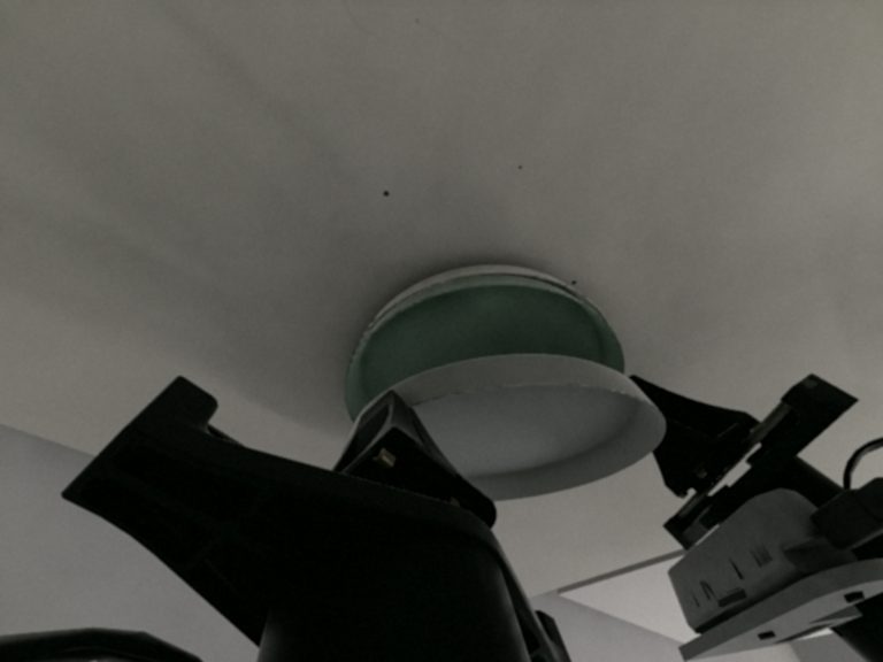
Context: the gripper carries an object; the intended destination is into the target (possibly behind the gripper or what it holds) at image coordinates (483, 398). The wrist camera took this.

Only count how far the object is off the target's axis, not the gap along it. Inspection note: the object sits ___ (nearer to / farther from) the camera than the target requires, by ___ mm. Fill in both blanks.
Farther from, 3 mm
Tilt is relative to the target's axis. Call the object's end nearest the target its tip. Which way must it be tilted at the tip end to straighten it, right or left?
left
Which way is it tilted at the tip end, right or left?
right
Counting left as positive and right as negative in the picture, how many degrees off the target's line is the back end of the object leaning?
3°
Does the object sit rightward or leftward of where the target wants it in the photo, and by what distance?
Rightward, 3 mm
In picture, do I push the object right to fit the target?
No
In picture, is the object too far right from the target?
Yes
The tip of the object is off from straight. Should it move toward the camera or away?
away
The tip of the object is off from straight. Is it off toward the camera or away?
toward
